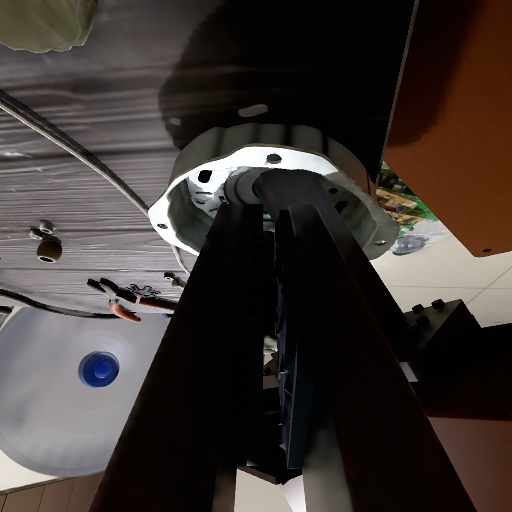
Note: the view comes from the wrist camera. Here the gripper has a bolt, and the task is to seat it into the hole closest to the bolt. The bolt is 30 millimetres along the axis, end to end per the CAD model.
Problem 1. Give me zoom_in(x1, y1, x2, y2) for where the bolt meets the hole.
zoom_in(130, 110, 380, 360)
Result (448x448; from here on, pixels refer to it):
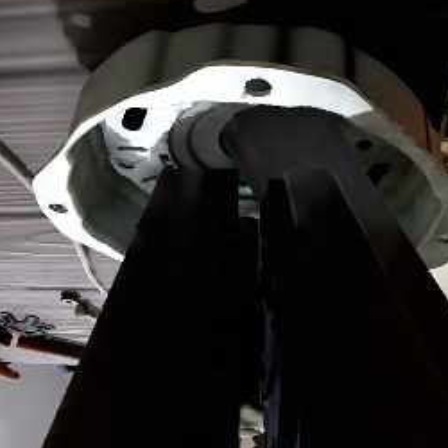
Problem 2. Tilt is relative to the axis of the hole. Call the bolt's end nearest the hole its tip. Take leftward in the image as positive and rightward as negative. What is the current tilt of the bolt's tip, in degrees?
4°
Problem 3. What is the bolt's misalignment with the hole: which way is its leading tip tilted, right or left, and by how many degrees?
Left, 4 degrees
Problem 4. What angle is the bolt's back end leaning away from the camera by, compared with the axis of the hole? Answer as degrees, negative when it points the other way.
-4
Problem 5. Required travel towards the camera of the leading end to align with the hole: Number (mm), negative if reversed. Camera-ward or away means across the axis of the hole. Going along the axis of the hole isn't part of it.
-2
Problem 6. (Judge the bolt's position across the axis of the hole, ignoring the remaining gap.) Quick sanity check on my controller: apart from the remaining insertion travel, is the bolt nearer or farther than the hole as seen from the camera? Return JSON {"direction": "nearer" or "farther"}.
{"direction": "nearer"}
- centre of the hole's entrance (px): [258, 87]
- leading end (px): [244, 221]
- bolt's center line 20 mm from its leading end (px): [244, 352]
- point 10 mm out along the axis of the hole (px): [253, 136]
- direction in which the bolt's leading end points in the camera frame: [0.02, -0.87, 0.49]
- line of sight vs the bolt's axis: 57 degrees
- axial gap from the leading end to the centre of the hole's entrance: 26 mm
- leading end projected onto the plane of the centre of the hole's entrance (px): [257, 79]
